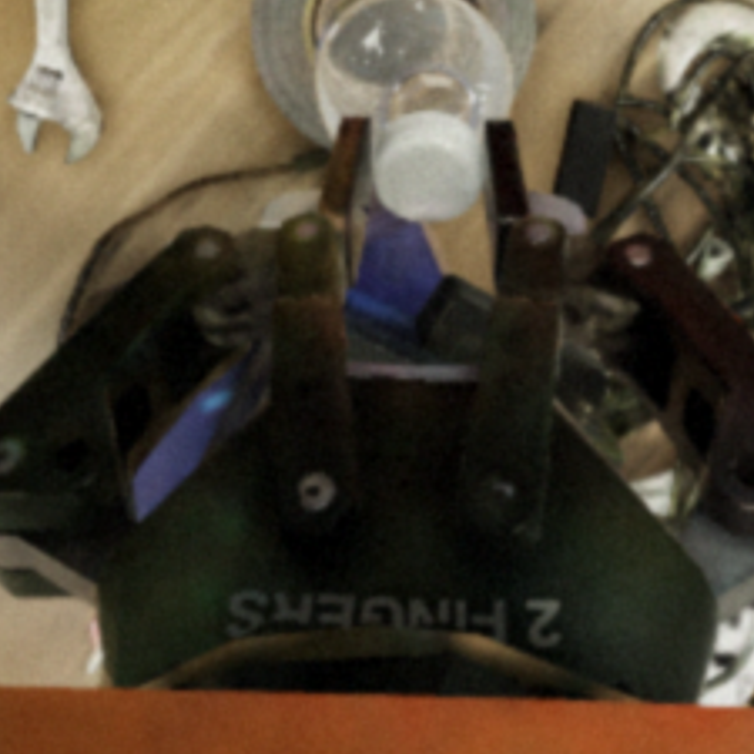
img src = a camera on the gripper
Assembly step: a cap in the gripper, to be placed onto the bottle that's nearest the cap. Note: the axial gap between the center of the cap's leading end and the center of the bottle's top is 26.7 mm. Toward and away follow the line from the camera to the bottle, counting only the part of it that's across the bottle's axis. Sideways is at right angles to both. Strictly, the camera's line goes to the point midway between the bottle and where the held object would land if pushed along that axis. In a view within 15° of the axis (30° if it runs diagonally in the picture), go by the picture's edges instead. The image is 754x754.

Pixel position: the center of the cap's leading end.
(428, 154)

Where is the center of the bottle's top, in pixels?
(433, 117)

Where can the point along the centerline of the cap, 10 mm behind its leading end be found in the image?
(427, 182)

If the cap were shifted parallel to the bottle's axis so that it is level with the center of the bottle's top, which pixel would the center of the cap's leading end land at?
(417, 125)

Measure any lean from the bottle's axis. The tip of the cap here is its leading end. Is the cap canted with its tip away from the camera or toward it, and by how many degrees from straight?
Tip toward the camera, 20°

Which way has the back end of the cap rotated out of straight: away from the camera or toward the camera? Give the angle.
Away from the camera, 20°

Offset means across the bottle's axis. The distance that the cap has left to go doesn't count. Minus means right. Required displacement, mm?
-4.8 mm

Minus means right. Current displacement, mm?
4.8 mm

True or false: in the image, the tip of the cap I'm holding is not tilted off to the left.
True

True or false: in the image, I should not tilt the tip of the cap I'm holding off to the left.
False
